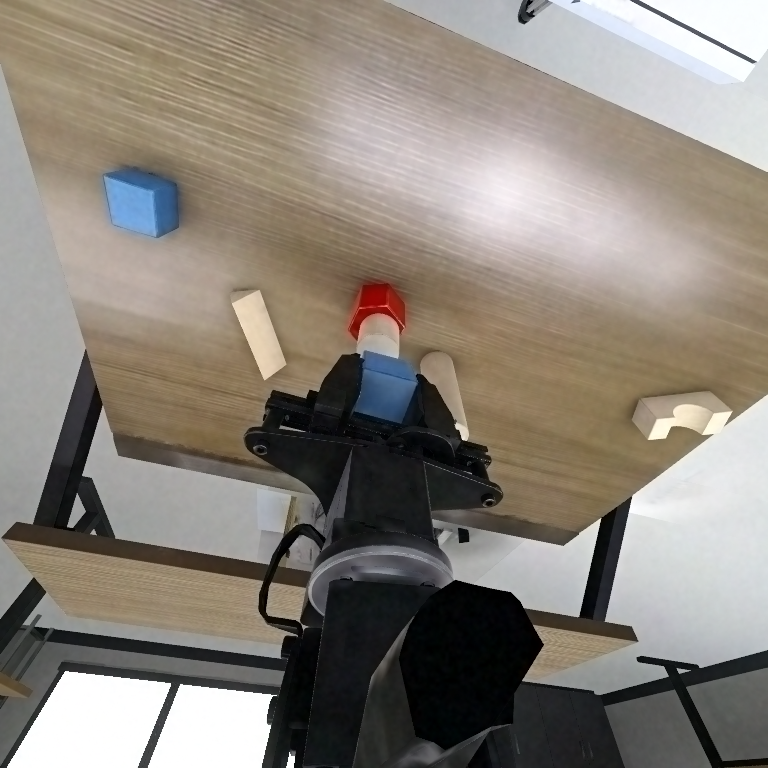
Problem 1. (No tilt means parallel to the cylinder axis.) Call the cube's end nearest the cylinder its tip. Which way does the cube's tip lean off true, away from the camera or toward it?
Away
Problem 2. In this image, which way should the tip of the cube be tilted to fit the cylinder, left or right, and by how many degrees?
Right, 3 degrees
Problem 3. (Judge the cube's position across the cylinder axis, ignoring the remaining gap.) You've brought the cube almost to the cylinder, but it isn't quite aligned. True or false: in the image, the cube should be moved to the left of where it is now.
True
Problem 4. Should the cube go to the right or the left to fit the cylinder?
It should go to the left.
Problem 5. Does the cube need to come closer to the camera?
No.
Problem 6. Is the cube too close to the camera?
Yes.
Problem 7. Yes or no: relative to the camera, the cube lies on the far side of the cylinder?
No
